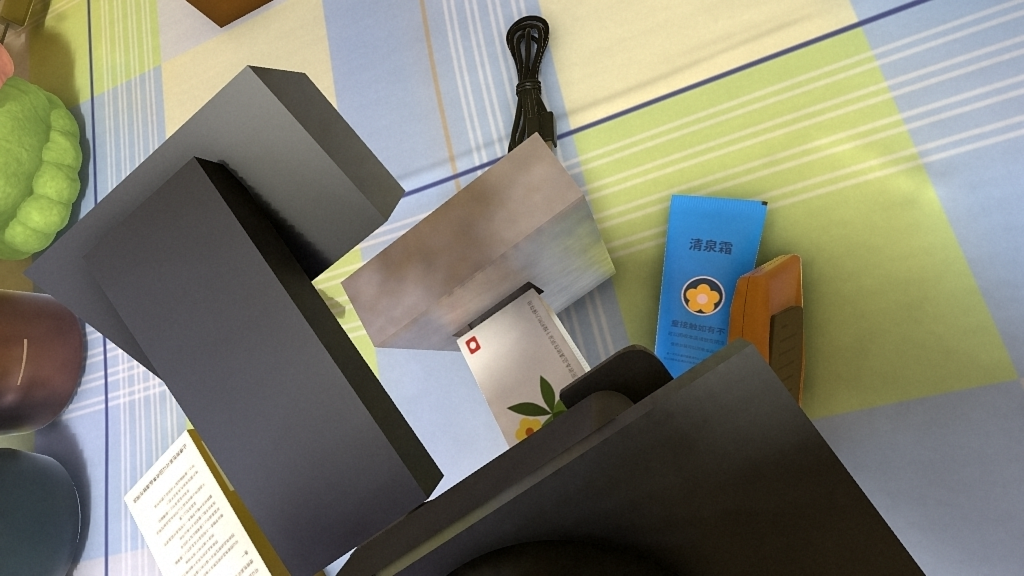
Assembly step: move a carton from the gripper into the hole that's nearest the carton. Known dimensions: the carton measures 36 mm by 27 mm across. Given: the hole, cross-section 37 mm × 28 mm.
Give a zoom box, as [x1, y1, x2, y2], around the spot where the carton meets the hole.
[350, 230, 590, 470]
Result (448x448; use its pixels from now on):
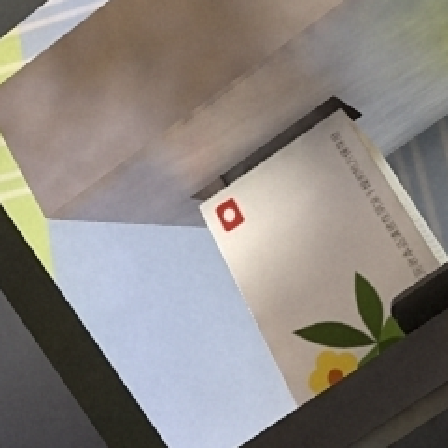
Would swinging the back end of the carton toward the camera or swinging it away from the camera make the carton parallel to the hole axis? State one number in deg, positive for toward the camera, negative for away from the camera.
-13
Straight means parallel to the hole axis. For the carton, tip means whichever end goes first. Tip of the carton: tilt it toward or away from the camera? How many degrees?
Toward, 13°
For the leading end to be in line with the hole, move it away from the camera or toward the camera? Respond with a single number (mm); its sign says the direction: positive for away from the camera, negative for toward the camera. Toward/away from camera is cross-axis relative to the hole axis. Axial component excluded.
0.1
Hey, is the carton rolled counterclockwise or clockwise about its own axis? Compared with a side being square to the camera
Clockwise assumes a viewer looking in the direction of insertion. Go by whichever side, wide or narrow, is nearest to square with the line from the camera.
counterclockwise
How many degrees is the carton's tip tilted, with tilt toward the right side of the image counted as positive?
2°
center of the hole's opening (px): (281, 154)
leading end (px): (292, 175)
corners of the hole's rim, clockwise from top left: (189, 198), (333, 95), (363, 114), (236, 204)
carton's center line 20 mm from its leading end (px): (335, 251)
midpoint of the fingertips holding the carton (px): (436, 418)
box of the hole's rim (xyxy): [189, 95, 363, 204]
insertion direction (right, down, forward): [-0.52, -0.81, 0.28]
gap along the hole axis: 5.4 mm
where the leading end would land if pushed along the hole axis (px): (279, 155)
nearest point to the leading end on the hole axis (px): (293, 174)
